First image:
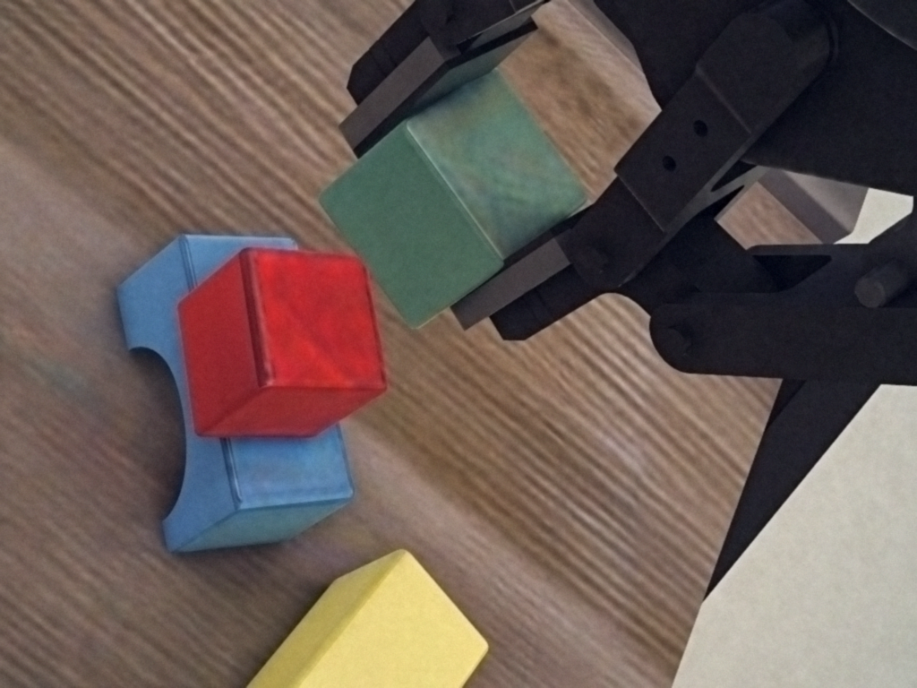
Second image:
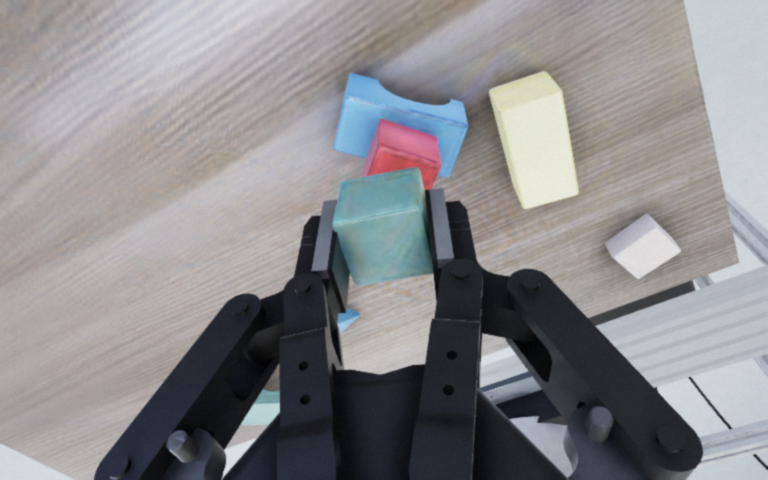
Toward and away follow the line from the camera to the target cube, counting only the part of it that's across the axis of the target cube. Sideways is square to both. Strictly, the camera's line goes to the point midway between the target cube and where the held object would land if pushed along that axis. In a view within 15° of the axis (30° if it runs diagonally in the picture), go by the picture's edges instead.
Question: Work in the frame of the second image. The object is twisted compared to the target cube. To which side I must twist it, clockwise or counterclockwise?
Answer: Clockwise
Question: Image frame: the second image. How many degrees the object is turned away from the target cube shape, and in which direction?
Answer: 33° counterclockwise
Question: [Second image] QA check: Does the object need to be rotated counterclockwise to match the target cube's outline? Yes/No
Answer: No
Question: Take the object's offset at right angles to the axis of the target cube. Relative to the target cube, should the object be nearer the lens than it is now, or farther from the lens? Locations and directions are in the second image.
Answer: Farther
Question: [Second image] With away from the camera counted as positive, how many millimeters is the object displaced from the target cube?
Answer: -6 mm
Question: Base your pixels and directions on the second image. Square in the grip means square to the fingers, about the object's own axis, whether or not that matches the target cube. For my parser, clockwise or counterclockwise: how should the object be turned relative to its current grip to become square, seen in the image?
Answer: clockwise
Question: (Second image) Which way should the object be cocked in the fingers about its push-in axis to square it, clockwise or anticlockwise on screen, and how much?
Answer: clockwise, 6°
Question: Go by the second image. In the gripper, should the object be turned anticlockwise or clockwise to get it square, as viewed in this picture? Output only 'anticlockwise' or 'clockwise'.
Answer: clockwise
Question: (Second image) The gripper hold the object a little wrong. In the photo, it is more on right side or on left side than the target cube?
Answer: Left side
